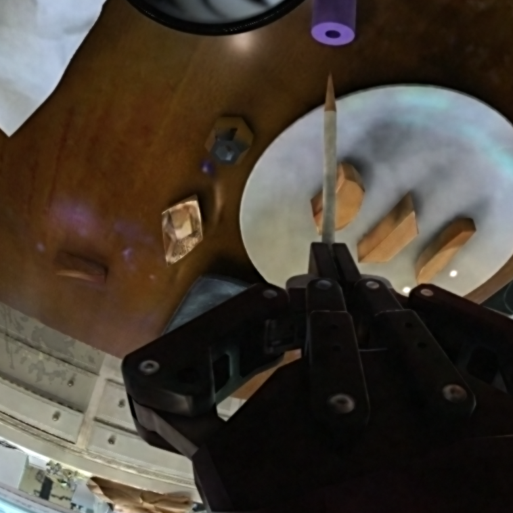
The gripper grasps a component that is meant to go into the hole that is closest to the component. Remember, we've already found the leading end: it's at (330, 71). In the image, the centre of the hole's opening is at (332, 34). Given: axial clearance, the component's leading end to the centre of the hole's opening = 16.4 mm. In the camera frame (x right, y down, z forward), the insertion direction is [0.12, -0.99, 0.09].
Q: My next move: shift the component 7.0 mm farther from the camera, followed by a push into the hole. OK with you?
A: No. That move goes the wrong way. Swing the component's back end 5° left and 3° closer to the camera, pivoting on its leading end. Shift the component 7.0 mm closer to the camera. Then guide it straight in.
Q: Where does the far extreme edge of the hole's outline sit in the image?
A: (332, 38)
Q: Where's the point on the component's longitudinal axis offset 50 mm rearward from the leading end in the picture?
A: (329, 175)
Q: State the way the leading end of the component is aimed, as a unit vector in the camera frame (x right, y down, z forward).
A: [0.04, -1.00, 0.05]
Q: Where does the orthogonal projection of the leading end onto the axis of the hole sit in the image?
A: (330, 64)
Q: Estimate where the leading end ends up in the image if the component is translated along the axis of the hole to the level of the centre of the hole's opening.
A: (332, 41)
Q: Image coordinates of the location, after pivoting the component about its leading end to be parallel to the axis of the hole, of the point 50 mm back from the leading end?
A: (320, 173)
